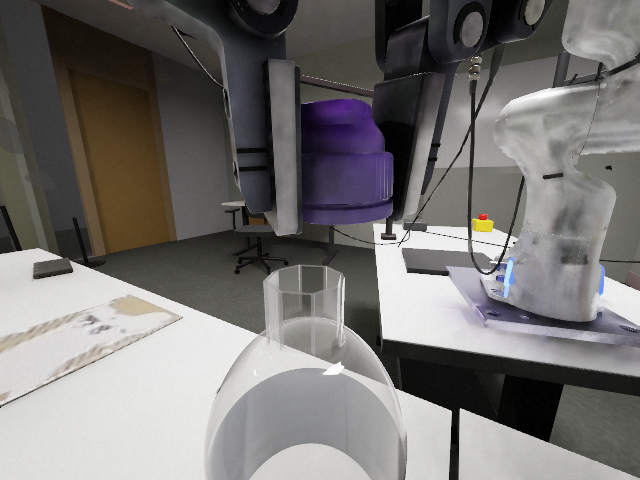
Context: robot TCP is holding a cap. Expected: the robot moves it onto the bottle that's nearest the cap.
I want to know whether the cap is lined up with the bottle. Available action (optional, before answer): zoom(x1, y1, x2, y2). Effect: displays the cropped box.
zoom(160, 50, 460, 350)
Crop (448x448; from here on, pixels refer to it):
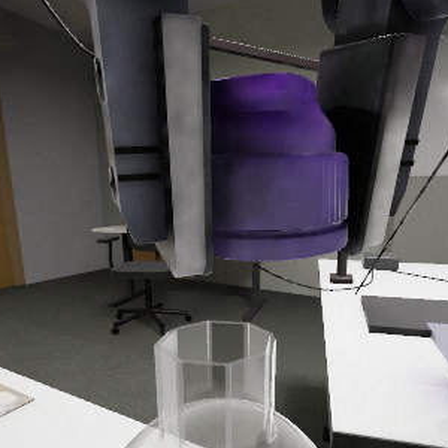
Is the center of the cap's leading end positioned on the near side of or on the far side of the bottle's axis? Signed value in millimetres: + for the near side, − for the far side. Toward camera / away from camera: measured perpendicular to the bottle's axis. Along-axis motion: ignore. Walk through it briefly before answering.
Leading end at (265, 242), bottle at (216, 339)
Gap along the axis ≈ 21.6 mm
Pushed straight on, it lands at (263, 340)
Its miss has a component of 0.6 px to the near side
Scale that way ≈ 1.72 px/mm
Offset = 0.6 / 1.72 = 0.3 mm
Final answer: 0.3
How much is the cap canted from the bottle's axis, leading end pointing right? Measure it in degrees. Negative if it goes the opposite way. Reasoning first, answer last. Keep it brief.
Leading end at (265, 242)
20 mm back along its center line: (264, 137)
If it were straight, that would be at (268, 138)
The difference has a component of 4.4 px left
At about 5.24 px/mm, that's 4.4 / 5.24 = 0.8 mm
Its top leans asin(0.8 / 20) = 2° that way, so its leading end points right
Final answer: 2
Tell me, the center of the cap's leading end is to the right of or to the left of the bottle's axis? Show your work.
Leading end at (265, 242), bottle at (216, 339)
Gap along the axis ≈ 21.6 mm
Pushed straight on, it lands at (263, 340)
Its miss has a component of 47.6 px right
Scale that way ≈ 4.55 px/mm
Offset = 47.6 / 4.55 = 10.5 mm
Final answer: right
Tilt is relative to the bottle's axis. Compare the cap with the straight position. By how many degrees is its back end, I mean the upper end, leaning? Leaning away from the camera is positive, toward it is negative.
-5°
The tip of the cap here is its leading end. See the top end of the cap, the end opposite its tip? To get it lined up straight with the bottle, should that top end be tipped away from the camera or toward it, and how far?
Away from the camera, 5 degrees.
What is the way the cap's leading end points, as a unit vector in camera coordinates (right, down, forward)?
[0.04, 0.95, 0.32]
